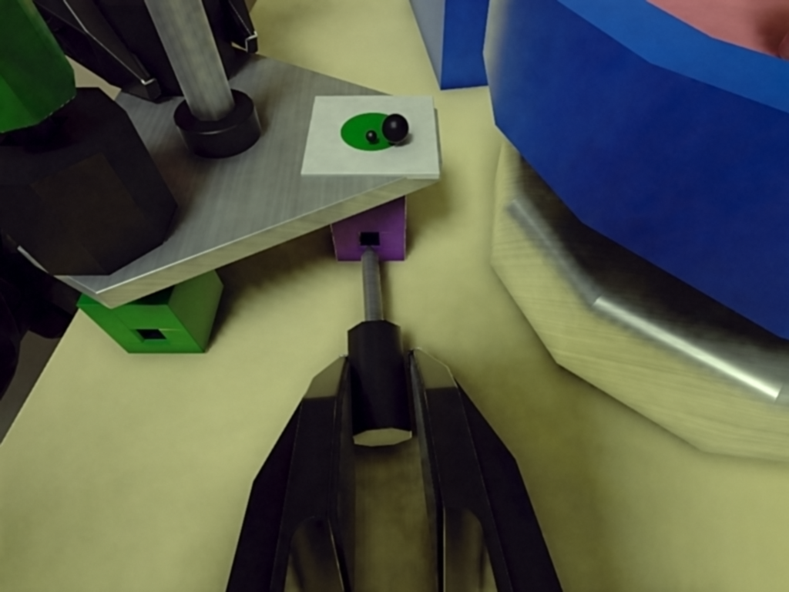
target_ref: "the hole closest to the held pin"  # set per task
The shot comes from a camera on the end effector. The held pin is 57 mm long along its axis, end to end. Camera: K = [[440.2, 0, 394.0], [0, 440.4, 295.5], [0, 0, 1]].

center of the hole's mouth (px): (369, 240)
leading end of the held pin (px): (369, 247)
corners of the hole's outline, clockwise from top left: (358, 233), (378, 233), (379, 247), (360, 247)
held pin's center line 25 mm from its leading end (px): (373, 318)
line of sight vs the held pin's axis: 51°
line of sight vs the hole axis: 48°
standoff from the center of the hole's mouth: 3 mm
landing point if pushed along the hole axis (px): (369, 240)
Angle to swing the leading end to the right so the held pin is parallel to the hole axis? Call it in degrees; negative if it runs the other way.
5
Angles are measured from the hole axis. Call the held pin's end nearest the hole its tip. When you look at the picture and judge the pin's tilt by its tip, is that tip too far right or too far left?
The tip is too far left.
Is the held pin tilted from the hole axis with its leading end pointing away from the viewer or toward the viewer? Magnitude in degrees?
toward, 2°
